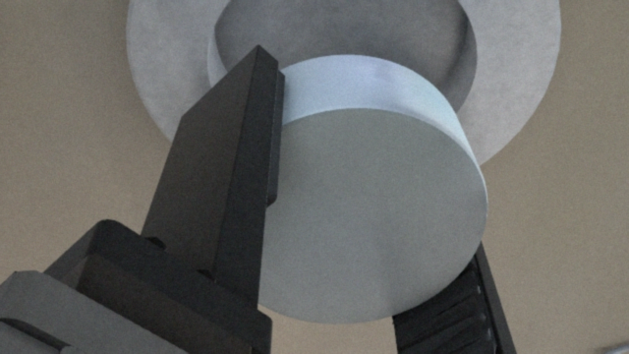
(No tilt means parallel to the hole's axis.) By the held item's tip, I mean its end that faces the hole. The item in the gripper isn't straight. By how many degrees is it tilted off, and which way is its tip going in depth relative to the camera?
12.4°, tip away from the camera
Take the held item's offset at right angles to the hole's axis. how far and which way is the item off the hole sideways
1.0 mm left
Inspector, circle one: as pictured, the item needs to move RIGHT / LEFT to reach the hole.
Right
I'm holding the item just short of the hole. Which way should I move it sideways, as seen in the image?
Right.
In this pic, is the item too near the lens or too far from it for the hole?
Too far
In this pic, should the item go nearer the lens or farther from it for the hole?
Nearer
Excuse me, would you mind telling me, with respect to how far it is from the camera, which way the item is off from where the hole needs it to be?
Too far from the camera
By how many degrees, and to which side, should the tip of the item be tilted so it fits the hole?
4.3° to the right
